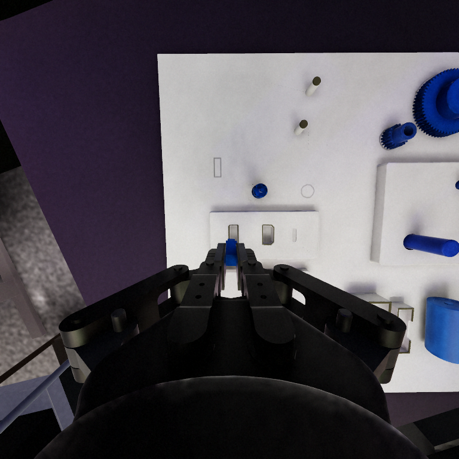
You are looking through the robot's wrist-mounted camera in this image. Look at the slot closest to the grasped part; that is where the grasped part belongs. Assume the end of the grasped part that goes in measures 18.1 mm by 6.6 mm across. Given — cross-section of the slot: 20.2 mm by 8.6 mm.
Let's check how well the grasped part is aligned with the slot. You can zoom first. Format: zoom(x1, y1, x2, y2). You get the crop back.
zoom(190, 200, 290, 300)
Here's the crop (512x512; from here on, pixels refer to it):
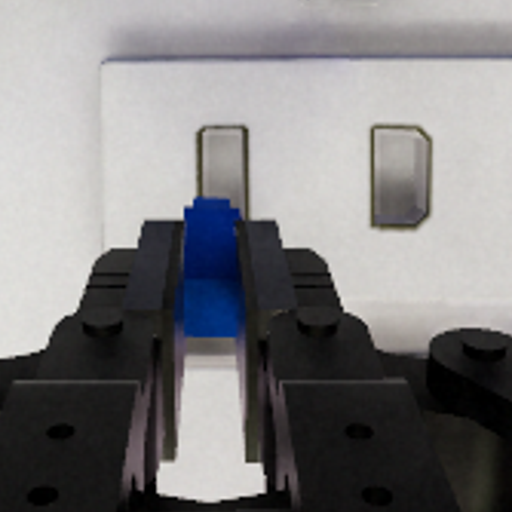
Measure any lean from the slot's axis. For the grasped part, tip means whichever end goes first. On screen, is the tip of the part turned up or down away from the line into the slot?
up
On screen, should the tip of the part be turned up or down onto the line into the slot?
down
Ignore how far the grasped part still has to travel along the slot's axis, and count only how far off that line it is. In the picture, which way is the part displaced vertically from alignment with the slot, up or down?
Down
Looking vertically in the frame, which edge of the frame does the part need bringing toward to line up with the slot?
The top edge
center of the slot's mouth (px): [223, 178]
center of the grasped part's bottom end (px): [212, 244]
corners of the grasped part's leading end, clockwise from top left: [193, 197], [229, 196], [230, 290], [194, 290]
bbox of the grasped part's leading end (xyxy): [193, 196, 230, 290]
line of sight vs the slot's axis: 7.9 degrees
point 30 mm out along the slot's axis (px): [228, 201]
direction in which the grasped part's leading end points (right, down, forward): [0.00, -0.28, 0.96]
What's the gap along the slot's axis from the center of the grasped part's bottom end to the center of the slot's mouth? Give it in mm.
Unclear when looking along the axis: roughly 23 to 44 mm. A side view would help.
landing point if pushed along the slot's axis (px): [209, 215]
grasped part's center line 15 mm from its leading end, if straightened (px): [213, 262]
